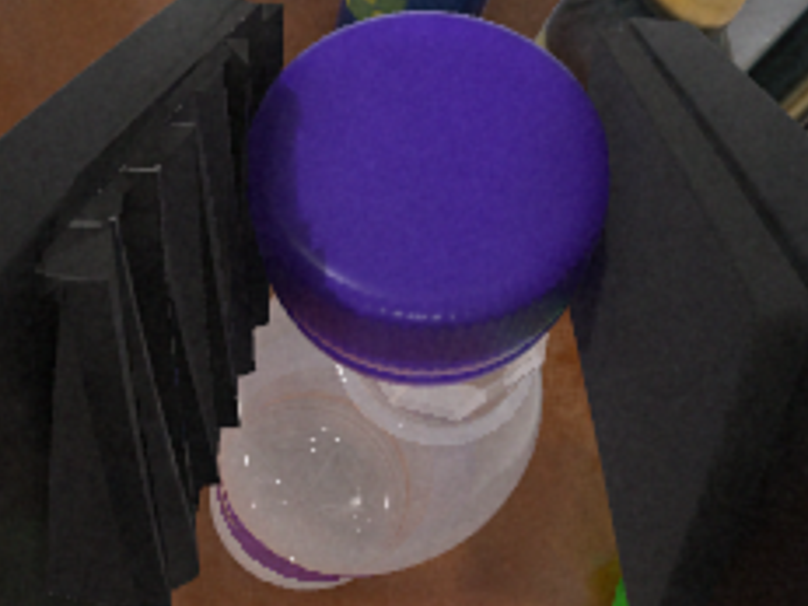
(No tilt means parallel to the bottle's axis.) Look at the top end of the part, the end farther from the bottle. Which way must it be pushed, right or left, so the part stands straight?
Right
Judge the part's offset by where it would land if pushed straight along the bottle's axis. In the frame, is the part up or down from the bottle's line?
It's down from the line in the frame.
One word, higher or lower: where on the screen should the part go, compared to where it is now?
higher
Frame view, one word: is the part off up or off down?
down
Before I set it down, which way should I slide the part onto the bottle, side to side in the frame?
Right
